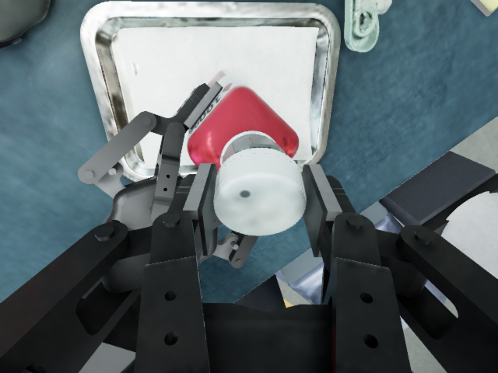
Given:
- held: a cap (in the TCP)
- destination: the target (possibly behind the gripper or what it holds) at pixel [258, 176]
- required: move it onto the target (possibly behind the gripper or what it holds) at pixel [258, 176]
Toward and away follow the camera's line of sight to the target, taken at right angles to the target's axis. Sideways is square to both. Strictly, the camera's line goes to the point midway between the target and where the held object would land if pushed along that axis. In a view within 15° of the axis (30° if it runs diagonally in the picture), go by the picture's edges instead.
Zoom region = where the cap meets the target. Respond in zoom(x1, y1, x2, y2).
zoom(180, 80, 330, 230)
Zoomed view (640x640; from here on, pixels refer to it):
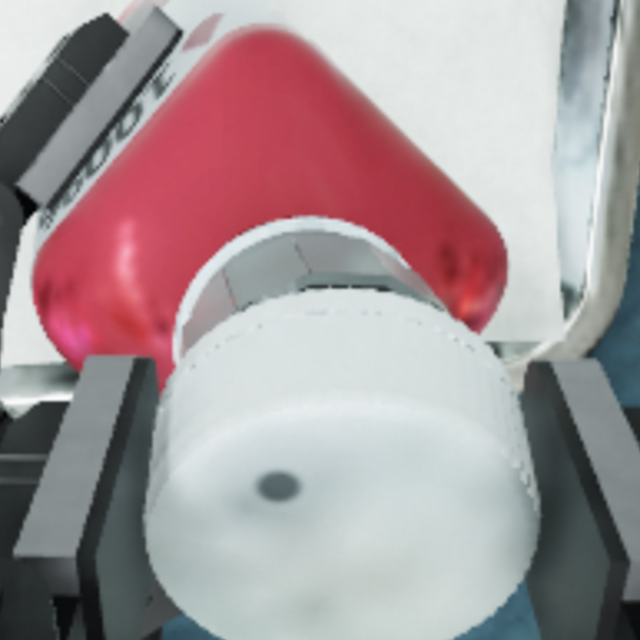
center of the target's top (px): [333, 412]
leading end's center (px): [337, 435]
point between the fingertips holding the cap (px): [339, 457]
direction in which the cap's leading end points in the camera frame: [0.00, -0.68, 0.73]
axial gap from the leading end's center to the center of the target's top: 6.0 mm
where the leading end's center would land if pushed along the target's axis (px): [327, 411]
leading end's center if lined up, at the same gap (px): [343, 435]
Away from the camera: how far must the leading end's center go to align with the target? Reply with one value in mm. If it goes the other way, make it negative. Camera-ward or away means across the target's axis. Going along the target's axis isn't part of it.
0.4
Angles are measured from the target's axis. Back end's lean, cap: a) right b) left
b
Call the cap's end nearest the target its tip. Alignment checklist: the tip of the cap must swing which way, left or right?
left
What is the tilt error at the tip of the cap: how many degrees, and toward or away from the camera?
11° toward the camera
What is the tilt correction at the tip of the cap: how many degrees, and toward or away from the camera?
11° away from the camera
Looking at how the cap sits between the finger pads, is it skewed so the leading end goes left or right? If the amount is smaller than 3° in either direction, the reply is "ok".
ok
